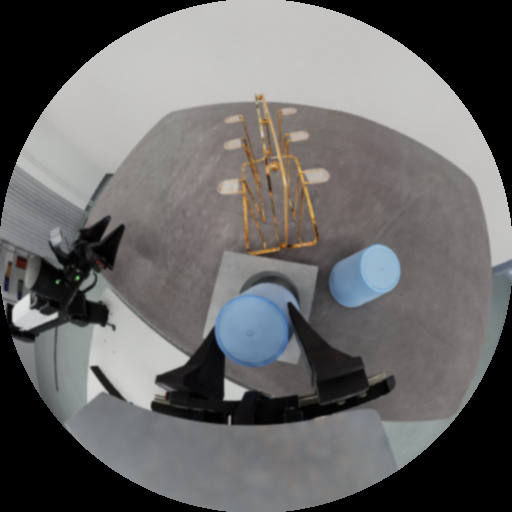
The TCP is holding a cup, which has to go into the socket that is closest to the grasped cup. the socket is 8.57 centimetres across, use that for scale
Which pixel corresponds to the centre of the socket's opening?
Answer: (268, 301)
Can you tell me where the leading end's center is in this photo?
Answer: (267, 314)
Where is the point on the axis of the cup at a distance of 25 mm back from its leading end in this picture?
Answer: (264, 317)
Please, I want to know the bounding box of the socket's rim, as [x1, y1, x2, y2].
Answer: [238, 270, 300, 332]
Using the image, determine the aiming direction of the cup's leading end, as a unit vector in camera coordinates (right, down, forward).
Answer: [0.18, 0.20, 0.96]
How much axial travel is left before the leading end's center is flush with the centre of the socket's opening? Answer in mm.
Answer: Can't tell exactly from nearly end-on: roughly 0 to 20 mm. A look from the side would settle it.
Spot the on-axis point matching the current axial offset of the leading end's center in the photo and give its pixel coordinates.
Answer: (267, 301)
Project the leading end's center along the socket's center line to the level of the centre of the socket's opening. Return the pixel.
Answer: (268, 314)
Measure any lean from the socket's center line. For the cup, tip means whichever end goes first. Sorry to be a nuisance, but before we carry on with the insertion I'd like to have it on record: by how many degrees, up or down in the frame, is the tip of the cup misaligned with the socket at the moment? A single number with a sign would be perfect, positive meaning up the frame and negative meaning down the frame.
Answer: +5°
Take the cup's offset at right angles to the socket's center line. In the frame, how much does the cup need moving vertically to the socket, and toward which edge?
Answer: 17.6 mm, toward the top edge
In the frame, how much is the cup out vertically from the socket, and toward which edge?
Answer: 17.6 mm, toward the bottom edge
